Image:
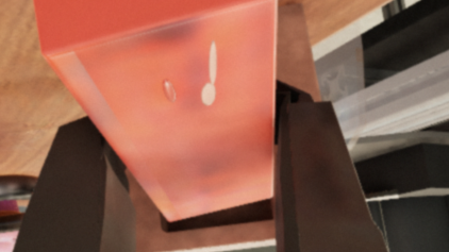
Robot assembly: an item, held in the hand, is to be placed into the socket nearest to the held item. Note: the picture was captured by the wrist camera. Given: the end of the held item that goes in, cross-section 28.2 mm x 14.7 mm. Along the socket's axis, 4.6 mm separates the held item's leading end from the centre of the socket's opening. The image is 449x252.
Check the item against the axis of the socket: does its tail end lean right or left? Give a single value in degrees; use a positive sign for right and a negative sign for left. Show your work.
Leading end at [213, 184]
50 mm back along its center line: [198, 113]
If it were straight, that would be at [203, 137]
The difference has a component of 4.8 px left
At about 5.57 px/mm, that's 4.8 / 5.57 = 0.9 mm
Its tail end leans asin(0.9 / 50) = 1° that way, so its leading end points right
Answer: -1

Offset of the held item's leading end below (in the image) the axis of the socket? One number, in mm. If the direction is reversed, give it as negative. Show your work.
Leading end at [213, 184], socket at [215, 193]
Gap along the axis ≈ 4.6 mm
Pushed straight in, it lands at [214, 187]
Its miss has a component of 6.5 px toward the top of the picture
Scale that way ≈ 3.71 px/mm
Offset = 6.5 / 3.71 = 1.8 mm
Answer: -1.8

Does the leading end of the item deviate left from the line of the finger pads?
yes

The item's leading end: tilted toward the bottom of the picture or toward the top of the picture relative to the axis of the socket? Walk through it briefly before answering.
Leading end at [213, 184]
50 mm back along its center line: [198, 113]
If it were straight, that would be at [203, 137]
The difference has a component of 24.8 px toward the top of the picture
At about 5.35 px/mm, that's 24.8 / 5.35 = 4.6 mm
Its tail end leans asin(4.6 / 50) = 5° that way, so its leading end points toward the bottom of the picture
Answer: down

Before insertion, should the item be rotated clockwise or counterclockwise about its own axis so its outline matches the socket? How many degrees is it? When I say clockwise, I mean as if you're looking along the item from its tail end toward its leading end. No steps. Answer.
6° clockwise

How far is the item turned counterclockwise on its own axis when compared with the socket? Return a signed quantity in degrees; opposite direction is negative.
6

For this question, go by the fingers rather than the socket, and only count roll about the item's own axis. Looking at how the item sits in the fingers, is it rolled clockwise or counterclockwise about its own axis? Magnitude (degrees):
9° counterclockwise
